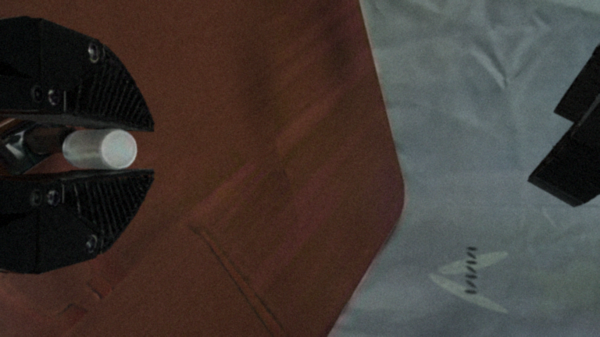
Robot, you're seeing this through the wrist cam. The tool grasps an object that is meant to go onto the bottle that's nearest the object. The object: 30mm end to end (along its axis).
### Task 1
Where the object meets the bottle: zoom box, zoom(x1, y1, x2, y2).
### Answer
zoom(20, 110, 140, 230)
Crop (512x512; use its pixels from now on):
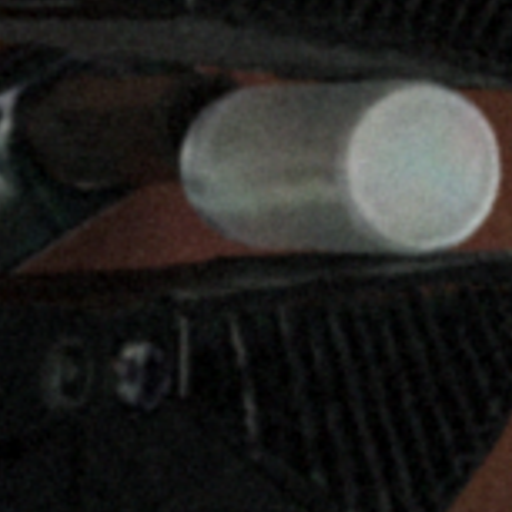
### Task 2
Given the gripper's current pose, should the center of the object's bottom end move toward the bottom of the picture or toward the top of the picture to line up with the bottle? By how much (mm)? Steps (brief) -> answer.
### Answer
Leading end at (265, 166), bottle at (209, 127)
Gap along the axis ≈ 15.0 mm
Pushed straight on, it lands at (189, 167)
Its miss has a component of 39.0 px toward the bottom of the picture
Scale that way ≈ 9.58 px/mm
Offset = 39.0 / 9.58 = 4.1 mm
So: Up, 4.1 mm
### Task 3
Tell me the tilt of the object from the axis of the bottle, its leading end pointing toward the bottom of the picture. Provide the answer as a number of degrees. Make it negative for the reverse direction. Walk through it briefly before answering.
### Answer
Leading end at (265, 166)
30 mm back along its center line: (425, 167)
If it were straight, that would be at (440, 166)
The difference has a component of 0.4 px toward the bottom of the picture
At about 11.1 px/mm, that's 0.4 / 11.1 = 0.0 mm
Its back end leans asin(0.0 / 30) = 0° that way
So: 0
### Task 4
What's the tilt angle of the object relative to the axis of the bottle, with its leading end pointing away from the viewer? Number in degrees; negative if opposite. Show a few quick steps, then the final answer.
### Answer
Leading end at (265, 166)
30 mm back along its center line: (425, 167)
If it were straight, that would be at (440, 166)
The difference has a component of 14.7 px toward the viewer
At about 10.13 px/mm, that's 14.7 / 10.13 = 1.5 mm
Its back end leans asin(1.5 / 30) = 3° that way, so its leading end points away from the viewer
So: 3
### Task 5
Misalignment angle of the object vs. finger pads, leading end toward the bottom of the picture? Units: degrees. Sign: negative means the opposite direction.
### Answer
0
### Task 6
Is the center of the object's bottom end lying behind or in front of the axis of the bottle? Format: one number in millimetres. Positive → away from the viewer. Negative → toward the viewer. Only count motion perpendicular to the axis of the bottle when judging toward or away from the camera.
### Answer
-2.2
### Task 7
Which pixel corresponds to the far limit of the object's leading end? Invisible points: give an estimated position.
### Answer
(344, 165)
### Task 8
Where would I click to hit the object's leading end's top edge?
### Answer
(262, 85)
